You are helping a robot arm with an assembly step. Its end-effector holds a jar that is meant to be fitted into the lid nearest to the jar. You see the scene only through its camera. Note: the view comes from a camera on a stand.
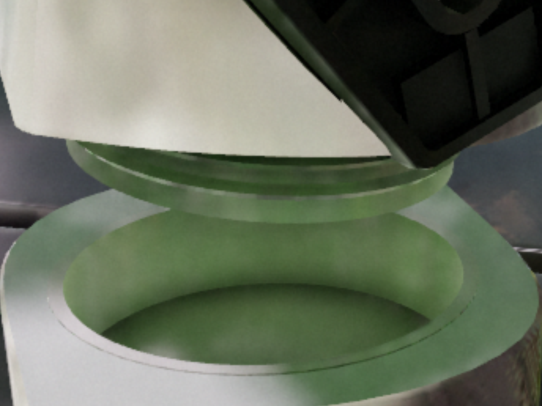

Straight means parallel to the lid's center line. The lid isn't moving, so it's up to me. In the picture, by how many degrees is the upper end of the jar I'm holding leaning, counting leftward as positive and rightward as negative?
-6°

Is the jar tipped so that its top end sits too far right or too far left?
right

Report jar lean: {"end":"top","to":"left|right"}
{"end":"top","to":"right"}
